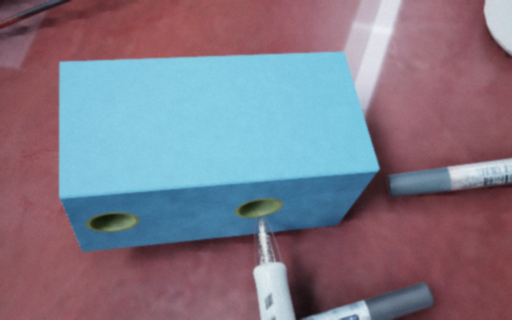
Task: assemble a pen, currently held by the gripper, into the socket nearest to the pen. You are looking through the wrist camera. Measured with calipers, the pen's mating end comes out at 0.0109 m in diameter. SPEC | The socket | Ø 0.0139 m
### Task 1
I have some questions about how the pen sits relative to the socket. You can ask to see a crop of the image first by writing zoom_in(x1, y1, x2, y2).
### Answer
zoom_in(180, 160, 340, 320)
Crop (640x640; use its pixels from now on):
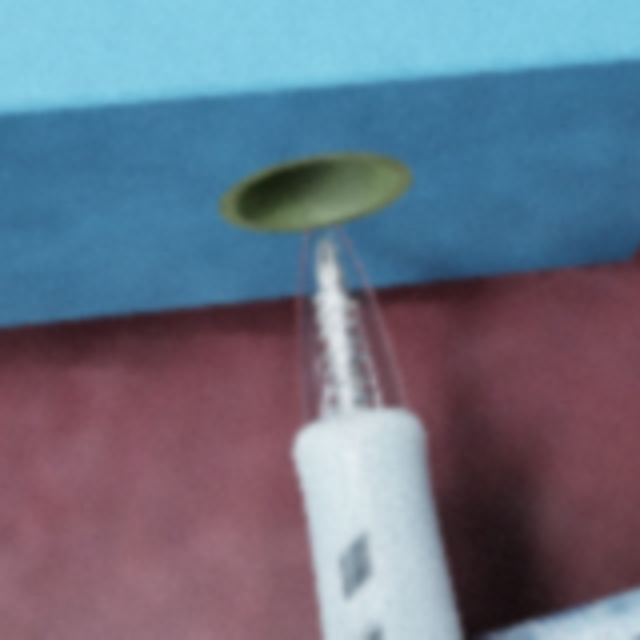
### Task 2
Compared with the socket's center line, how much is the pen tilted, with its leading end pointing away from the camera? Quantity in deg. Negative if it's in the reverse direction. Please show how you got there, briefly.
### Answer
If it were straight, the pen would be seen about 69° from end-on
It's seen about 71° from end-on
Its tail end leans 71 - 69 = 2° farther from the camera, so its leading end points closer to the camera
Final answer: -2
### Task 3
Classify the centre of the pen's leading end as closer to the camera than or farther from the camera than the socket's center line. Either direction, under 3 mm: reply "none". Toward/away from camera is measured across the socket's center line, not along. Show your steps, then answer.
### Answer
Leading end at [322, 226], socket at [316, 193]
Gap along the axis ≈ 1.2 mm
Pushed straight in, it lands at [320, 213]
Its miss has a component of 19.8 px farther from the camera
Scale that way ≈ 4.36 px/mm
Offset = 19.8 / 4.36 = 4.5 mm
Final answer: Farther
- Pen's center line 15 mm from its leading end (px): [352, 398]
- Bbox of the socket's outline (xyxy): [233, 159, 398, 226]
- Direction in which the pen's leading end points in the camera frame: [-0.16, -0.89, 0.42]
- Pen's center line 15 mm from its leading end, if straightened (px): [353, 396]
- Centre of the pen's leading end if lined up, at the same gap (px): [318, 207]
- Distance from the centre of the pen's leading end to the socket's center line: 4.6 mm
